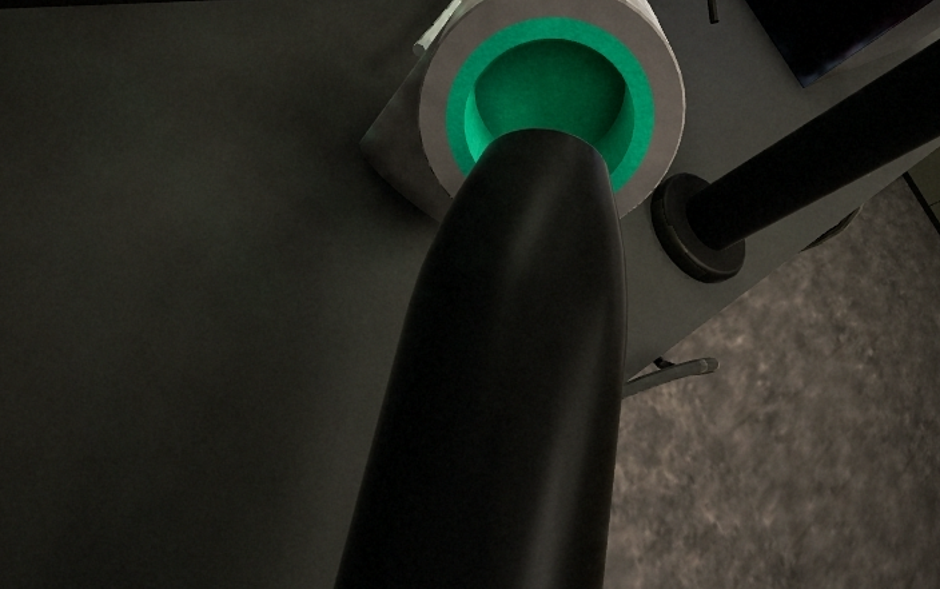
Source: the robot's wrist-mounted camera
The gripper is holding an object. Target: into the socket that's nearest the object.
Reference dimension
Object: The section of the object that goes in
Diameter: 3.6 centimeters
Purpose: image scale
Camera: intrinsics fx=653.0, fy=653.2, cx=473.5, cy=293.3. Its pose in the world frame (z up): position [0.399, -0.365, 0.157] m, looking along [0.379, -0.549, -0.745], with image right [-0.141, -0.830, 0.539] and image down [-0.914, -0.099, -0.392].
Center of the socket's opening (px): (547, 125)
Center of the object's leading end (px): (545, 164)
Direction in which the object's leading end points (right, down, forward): [0.19, -0.89, 0.41]
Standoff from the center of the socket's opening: 20.7 mm
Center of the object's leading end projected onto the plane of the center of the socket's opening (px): (546, 125)
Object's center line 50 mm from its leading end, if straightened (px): (540, 320)

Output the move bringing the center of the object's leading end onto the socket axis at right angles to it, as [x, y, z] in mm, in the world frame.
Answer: [-0.2, -0.3, 0.0]

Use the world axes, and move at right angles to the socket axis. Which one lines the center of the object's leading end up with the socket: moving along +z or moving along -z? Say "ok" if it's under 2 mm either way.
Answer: ok

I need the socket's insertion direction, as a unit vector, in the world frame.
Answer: [0.83, -0.47, -0.31]

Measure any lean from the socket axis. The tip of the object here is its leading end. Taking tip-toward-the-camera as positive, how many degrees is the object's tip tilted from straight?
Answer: 28 degrees

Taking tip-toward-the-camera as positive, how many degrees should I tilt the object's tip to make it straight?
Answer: -28 degrees

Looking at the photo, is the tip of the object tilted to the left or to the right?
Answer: To the right.

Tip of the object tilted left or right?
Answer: Right
